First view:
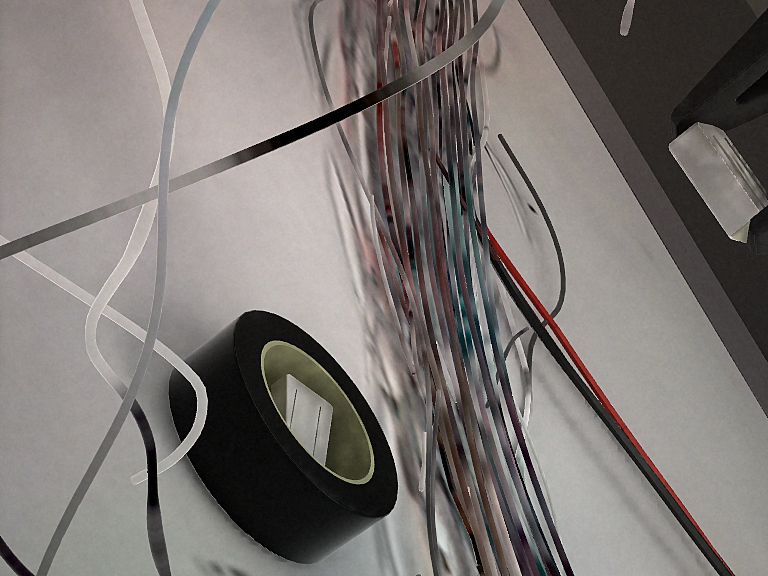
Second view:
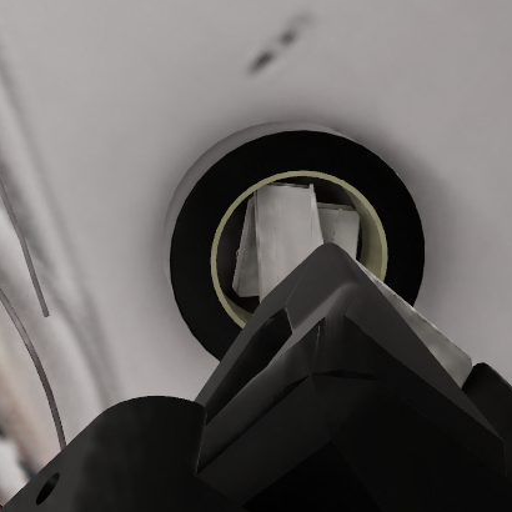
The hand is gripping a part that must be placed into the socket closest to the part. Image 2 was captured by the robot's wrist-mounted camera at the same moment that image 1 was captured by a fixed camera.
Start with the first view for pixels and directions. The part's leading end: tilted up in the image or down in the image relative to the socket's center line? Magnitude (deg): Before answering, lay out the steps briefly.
Leading end at [710, 194]
10 mm back along its center line: [746, 165]
If it were straight, that would be at [747, 167]
The difference has a component of 2.2 px up in the image
At about 4.71 px/mm, that's 2.2 / 4.71 = 0.5 mm
Its rear end leans asin(0.5 / 10) = 3° that way, so its leading end points down in the image
=> Down, 3°
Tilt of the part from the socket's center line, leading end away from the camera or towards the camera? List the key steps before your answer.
If it were straight, the part would be seen about 78° from end-on
It's seen about 80° from end-on
Its rear end leans 80 - 78 = 2° away from the camera, so its leading end points towards the camera
=> Towards
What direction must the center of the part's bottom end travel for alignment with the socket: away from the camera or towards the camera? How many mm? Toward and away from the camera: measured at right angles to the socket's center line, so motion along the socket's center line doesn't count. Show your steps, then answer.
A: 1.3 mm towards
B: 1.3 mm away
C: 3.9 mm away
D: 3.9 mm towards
The first view: leading end at [710, 194], socket at [318, 411]
The second view: leading end at [360, 353], socket at [300, 259]
Let g be the gap along the axis, d the offset away from the first view's camera, and s the offset downward in the first view
s ≈ 11.7 mm
In the first view it looks 95.0 mm out along the axis: 0.92 g + 0.39 d = 95.0
In the second view it looks -2.5 mm across the axis (right is positive): -0.87 d - 0.5 s = -2.5
Solving: g = 104.9 mm, d = -3.9 mm
=> C
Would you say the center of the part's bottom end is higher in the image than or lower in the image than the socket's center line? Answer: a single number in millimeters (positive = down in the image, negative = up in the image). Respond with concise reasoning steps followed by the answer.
Leading end at [710, 194], socket at [318, 411]
Gap along the axis ≈ 105.0 mm
Pushed straight in, it lands at [343, 456]
Its miss has a component of 50.9 px down in the image
Scale that way ≈ 4.34 px/mm
Offset = 50.9 / 4.34 = 11.7 mm
=> 11.7
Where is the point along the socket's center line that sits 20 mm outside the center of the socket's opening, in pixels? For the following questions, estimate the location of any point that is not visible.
[384, 364]
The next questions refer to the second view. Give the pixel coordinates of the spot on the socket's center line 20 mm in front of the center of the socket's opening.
[317, 278]
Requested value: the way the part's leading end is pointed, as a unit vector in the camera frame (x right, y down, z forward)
[-0.26, -0.19, 0.95]
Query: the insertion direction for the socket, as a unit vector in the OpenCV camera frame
[-0.23, -0.15, 0.96]
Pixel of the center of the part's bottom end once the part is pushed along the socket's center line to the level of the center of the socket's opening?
[256, 227]
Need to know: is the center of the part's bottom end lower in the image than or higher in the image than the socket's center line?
Higher
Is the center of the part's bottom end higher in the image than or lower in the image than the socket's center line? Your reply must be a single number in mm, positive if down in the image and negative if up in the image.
-7.6
